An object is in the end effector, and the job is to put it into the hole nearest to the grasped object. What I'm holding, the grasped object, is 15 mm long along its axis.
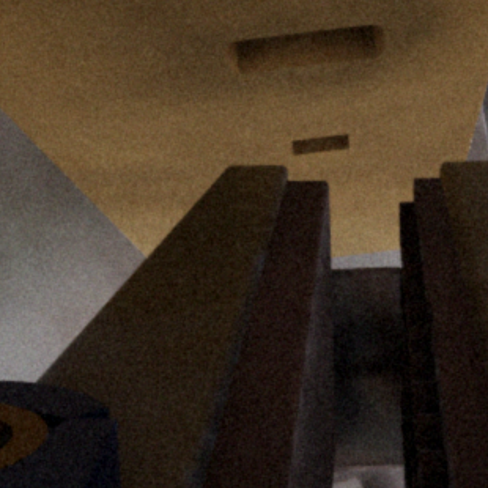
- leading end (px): (362, 269)
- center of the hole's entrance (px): (305, 49)
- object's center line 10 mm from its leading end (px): (367, 398)
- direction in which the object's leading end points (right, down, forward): [-0.04, -0.99, 0.13]
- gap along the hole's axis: 17.0 mm
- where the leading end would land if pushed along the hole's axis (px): (335, 58)
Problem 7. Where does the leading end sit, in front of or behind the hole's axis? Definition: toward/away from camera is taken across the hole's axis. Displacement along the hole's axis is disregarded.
behind
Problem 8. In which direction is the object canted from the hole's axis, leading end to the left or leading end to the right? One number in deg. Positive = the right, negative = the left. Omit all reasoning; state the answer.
5
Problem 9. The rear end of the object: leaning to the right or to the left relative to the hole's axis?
left
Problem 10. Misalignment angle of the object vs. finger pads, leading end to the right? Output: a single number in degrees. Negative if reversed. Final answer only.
-1
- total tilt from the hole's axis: 5°
